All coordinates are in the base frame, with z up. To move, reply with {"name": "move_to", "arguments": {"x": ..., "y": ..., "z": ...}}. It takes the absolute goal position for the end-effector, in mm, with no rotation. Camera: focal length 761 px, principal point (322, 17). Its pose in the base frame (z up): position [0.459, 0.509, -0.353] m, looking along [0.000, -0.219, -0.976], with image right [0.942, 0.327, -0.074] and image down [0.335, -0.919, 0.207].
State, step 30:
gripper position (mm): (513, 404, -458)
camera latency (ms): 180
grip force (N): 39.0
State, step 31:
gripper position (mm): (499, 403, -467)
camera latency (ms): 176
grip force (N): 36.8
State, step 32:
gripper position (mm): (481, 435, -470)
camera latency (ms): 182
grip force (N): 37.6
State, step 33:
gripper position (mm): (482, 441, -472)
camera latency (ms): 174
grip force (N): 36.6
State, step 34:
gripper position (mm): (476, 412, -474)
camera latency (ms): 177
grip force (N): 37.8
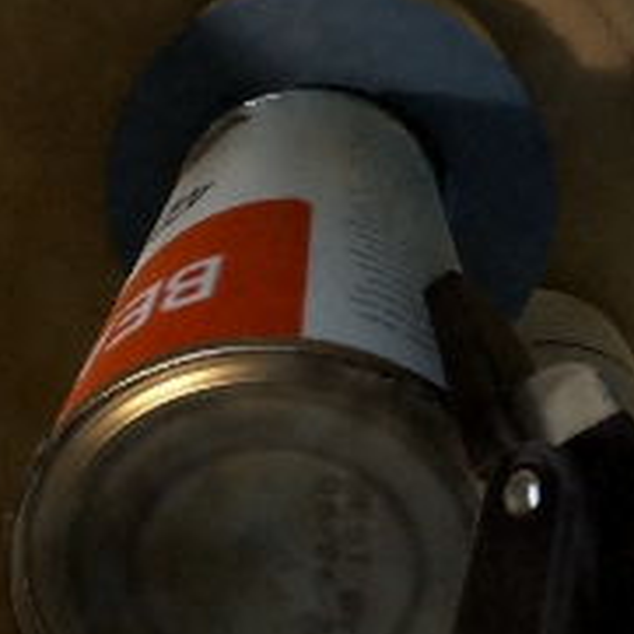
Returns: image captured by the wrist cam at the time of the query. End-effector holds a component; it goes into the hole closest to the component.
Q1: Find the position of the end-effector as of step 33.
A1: (482, 441, -472)

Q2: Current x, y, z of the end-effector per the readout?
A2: (476, 412, -474)

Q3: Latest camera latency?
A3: 177 ms

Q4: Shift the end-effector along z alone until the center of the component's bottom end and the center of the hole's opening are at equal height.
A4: {"name": "move_to", "arguments": {"x": 476, "y": 412, "z": -484}}
